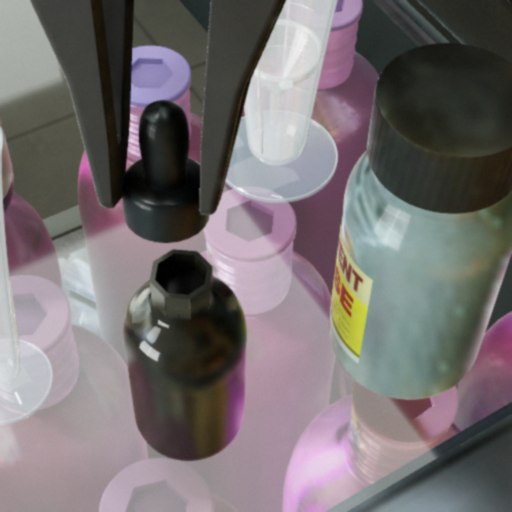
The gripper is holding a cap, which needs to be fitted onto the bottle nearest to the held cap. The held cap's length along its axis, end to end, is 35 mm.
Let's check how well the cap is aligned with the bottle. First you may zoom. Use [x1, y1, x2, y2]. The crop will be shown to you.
[0, 70, 310, 380]
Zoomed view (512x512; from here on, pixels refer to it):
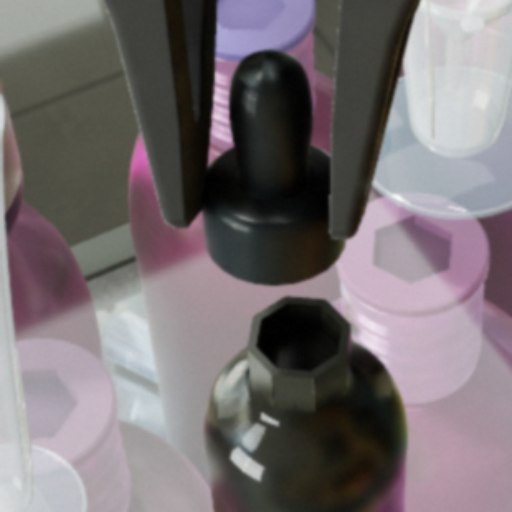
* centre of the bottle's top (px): (299, 336)
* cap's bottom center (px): (276, 239)
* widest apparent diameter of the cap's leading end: 143 px
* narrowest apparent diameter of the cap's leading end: 98 px
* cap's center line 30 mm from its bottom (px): (270, 88)
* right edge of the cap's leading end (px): (347, 236)
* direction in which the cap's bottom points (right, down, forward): [-0.03, 0.69, 0.72]
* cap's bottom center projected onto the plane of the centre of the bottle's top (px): (281, 314)
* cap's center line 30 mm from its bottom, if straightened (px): (265, 103)
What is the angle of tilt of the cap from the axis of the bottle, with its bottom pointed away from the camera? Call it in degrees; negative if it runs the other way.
-6
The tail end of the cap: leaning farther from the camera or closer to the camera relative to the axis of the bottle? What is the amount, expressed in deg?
farther, 6°
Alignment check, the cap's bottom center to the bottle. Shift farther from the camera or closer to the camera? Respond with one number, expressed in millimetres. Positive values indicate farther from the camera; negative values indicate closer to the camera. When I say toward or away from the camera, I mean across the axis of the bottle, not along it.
-4.8
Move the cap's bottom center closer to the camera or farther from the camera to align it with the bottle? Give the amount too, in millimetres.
closer, 4.8 mm
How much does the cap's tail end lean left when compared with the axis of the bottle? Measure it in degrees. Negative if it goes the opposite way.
-1
